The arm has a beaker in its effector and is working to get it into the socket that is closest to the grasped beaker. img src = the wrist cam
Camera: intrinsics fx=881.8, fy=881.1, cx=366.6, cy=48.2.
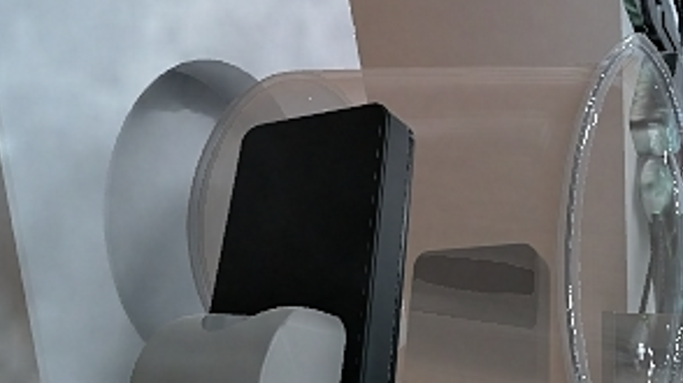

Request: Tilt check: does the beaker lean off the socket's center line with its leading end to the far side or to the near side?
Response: Far side

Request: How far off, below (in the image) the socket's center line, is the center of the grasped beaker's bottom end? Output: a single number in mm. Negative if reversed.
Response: 1

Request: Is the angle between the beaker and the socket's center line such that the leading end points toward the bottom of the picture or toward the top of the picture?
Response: Up

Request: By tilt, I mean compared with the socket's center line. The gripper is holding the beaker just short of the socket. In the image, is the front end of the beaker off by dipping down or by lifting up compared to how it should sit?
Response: up

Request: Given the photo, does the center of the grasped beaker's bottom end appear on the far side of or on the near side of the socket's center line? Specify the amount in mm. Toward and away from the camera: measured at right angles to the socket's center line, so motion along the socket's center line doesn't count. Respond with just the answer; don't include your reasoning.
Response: Far side, 3 mm

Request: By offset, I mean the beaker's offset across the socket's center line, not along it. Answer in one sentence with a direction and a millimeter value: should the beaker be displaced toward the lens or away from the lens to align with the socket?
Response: It should be displaced 3 mm toward the lens.

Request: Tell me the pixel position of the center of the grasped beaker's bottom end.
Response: (276, 211)

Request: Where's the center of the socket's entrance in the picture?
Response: (222, 211)

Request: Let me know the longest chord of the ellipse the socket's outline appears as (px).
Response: 316 px

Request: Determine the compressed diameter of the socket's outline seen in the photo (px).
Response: 206 px

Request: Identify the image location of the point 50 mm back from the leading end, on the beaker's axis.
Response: (579, 239)

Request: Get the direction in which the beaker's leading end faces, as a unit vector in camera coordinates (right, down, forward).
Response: [-0.83, 0.03, 0.56]

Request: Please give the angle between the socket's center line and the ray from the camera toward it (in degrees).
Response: 50°

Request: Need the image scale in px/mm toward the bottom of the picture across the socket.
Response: 6.3

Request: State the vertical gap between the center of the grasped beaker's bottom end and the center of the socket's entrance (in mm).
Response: 8 mm

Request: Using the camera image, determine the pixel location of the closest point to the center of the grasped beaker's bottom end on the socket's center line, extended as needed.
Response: (263, 208)

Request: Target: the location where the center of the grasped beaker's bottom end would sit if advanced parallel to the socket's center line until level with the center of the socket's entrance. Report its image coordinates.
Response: (235, 214)

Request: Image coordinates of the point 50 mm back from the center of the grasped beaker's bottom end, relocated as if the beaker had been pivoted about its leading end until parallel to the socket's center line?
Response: (583, 189)
